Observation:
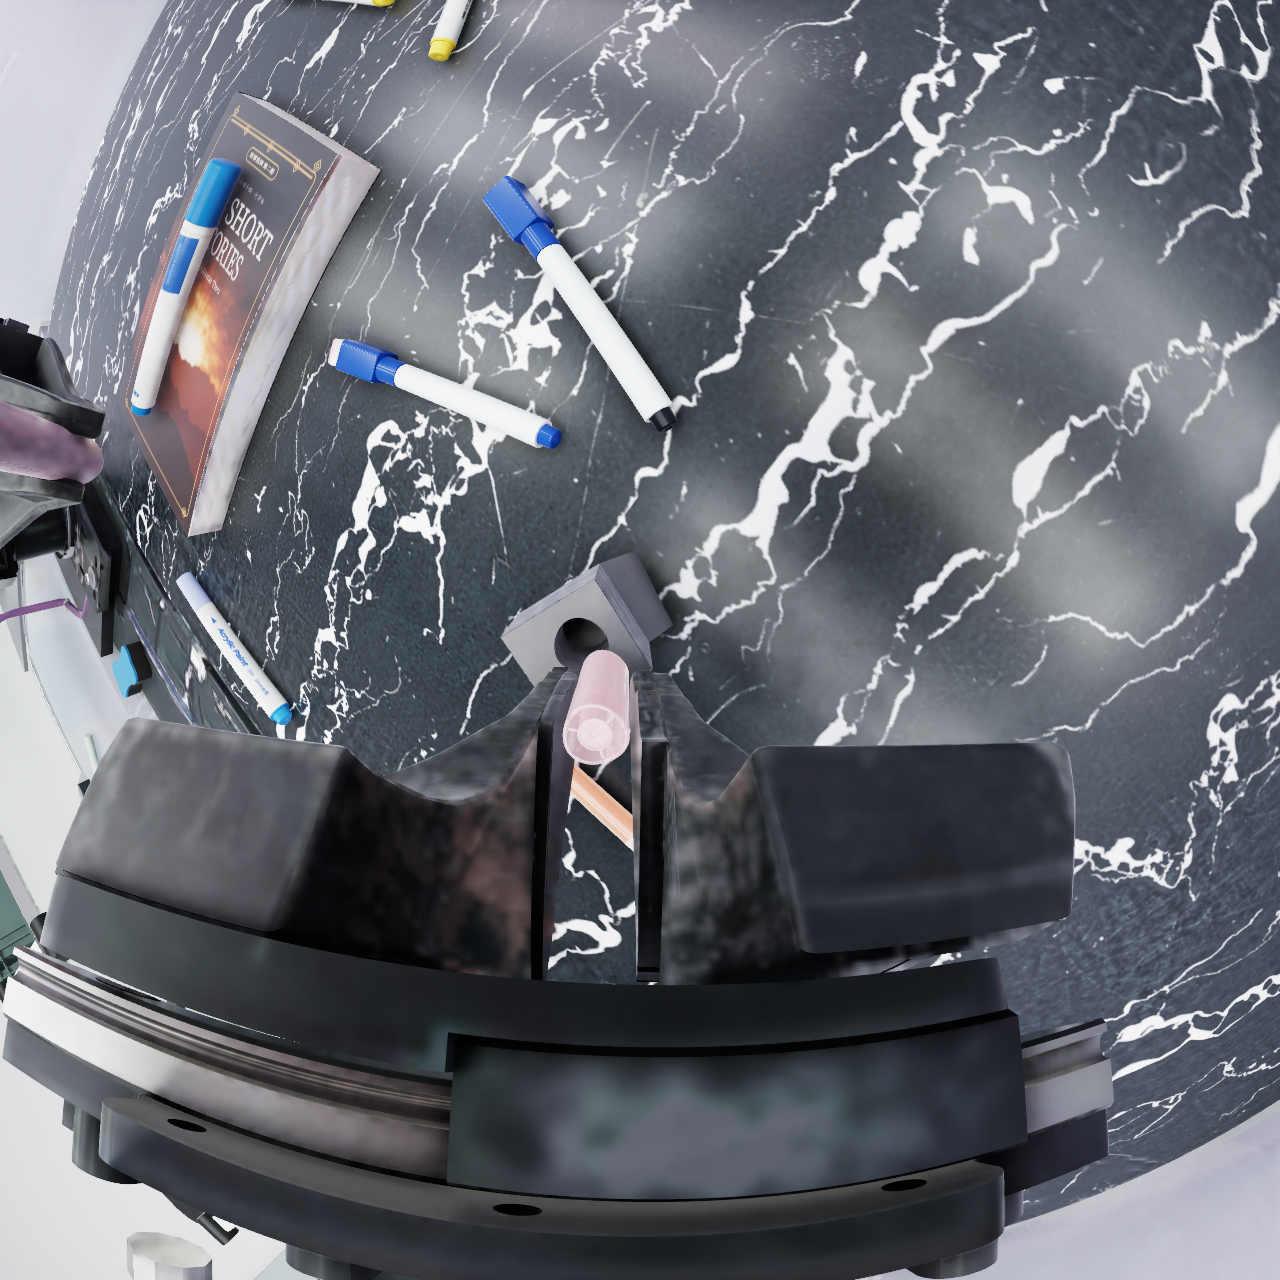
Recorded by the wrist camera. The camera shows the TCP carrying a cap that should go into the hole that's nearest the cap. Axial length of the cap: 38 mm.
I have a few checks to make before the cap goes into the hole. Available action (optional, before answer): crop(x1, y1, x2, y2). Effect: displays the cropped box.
crop(490, 550, 700, 760)
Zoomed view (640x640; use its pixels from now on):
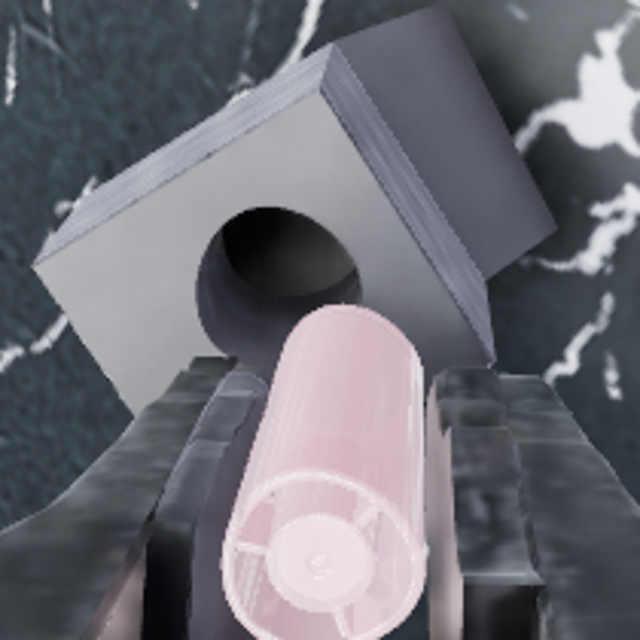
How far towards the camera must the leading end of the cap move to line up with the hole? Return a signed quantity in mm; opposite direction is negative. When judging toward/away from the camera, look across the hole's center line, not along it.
5.2
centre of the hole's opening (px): (276, 290)
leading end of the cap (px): (348, 374)
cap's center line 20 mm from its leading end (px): (335, 461)
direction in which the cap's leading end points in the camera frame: [-0.01, -0.26, 0.97]
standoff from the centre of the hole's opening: 2.5 mm
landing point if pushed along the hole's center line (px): (349, 365)
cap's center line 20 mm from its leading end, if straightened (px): (338, 461)
